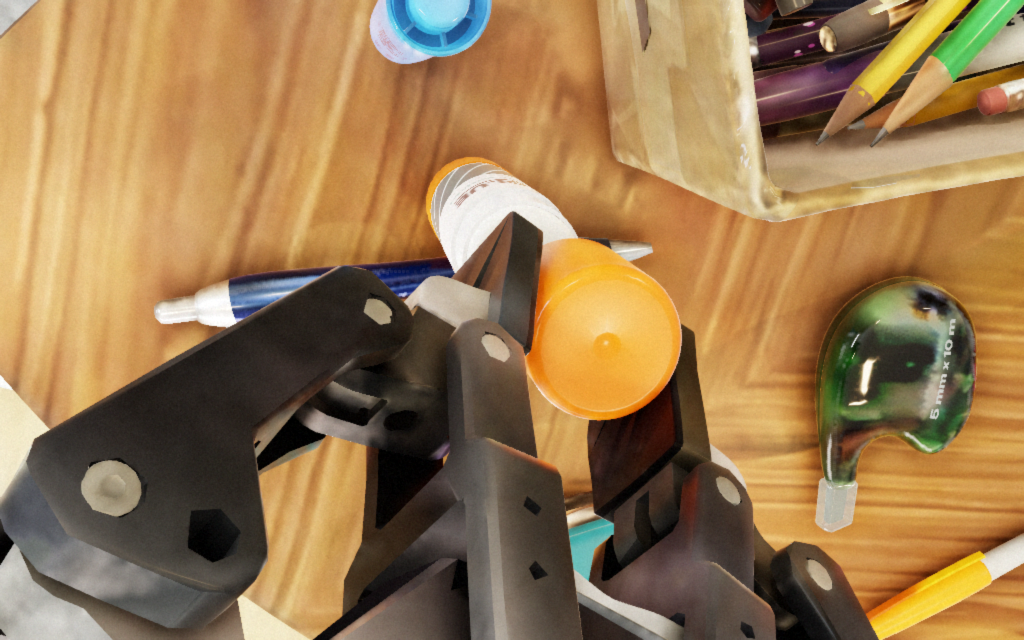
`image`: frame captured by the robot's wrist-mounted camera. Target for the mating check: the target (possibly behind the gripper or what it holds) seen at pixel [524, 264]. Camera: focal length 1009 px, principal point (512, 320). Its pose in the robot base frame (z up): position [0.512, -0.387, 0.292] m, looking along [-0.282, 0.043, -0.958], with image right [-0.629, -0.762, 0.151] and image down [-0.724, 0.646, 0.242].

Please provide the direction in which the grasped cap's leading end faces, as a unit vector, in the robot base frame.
[0.06, 0.02, -1.00]
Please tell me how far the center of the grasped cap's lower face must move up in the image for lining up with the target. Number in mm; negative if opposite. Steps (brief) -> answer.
Leading end at (570, 309), target at (524, 264)
Gap along the axis ≈ 11.6 mm
Pushed straight on, it lands at (558, 295)
Its miss has a component of 32.0 px down in the image
Scale that way ≈ 4.91 px/mm
Offset = 32.0 / 4.91 = 6.5 mm
Answer: 6.5
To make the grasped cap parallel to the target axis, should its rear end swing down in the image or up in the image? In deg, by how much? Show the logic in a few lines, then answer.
Leading end at (570, 309)
20 mm back along its center line: (600, 339)
If it were straight, that would be at (594, 336)
The difference has a component of 3.4 px down in the image
At about 5.65 px/mm, that's 3.4 / 5.65 = 0.6 mm
Its rear end leans asin(0.6 / 20) = 2° that way, so its leading end points up in the image
Answer: up, 2°
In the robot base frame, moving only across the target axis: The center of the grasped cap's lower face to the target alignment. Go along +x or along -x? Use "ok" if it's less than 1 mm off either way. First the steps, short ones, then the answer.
Move right ≈ -6.9 mm, along [-0.64, -0.77, 0.00]
Move down in the image ≈ -6.5 mm, along [-0.77, 0.64, 0.00]
x: -6.9 × -0.64 + -6.5 × -0.77 = 9.4 mm
Answer: +x
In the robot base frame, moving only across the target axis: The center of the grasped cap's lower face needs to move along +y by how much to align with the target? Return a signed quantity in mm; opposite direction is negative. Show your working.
Move right ≈ -6.9 mm, along [-0.64, -0.77, 0.00]
Move down in the image ≈ -6.5 mm, along [-0.77, 0.64, 0.00]
y: -6.9 × -0.77 + -6.5 × 0.64 = 1.2 mm
Answer: 1.2
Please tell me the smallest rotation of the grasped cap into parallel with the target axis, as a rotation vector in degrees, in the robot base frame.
[-1, 3, 0]
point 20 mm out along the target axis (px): (542, 286)
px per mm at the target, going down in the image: 5.0
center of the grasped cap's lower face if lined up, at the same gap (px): (534, 276)
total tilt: 4°
